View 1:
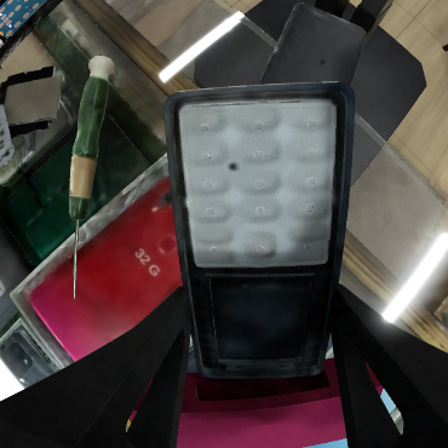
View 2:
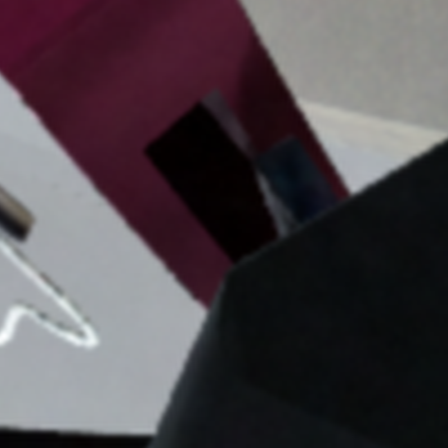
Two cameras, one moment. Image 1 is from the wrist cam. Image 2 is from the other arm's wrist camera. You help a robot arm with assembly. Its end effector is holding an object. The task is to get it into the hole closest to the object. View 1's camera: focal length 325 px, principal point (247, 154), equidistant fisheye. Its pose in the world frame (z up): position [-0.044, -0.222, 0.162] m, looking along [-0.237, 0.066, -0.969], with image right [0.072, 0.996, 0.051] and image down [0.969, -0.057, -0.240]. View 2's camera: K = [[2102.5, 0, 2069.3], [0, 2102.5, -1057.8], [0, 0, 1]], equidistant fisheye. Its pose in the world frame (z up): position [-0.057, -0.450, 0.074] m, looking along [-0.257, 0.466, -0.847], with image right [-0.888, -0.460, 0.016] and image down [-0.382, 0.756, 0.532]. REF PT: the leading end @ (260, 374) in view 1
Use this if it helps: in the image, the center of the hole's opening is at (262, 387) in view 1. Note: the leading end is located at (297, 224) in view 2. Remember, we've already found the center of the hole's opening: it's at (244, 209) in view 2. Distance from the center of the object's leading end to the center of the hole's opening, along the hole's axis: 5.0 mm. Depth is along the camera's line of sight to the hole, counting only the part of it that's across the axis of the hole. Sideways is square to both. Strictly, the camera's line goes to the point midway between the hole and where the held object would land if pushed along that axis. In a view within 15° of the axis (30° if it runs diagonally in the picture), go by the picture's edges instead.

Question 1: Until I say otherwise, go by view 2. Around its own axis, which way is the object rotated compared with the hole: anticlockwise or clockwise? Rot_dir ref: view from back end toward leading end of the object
clockwise
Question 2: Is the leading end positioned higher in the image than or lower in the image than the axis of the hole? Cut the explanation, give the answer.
higher
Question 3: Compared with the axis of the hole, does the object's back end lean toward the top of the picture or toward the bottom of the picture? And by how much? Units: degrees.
7° down
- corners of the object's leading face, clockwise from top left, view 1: (203, 368), (316, 366), (318, 376), (201, 378)
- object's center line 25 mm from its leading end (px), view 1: (259, 336)
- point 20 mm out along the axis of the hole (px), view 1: (261, 356)
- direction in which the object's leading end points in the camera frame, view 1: [0.03, 0.96, 0.27]
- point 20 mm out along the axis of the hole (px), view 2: (372, 355)
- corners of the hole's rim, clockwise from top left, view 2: (141, 150), (216, 87), (329, 255), (271, 308)
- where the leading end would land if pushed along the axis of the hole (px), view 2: (267, 188)
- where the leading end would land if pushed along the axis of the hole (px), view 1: (260, 381)
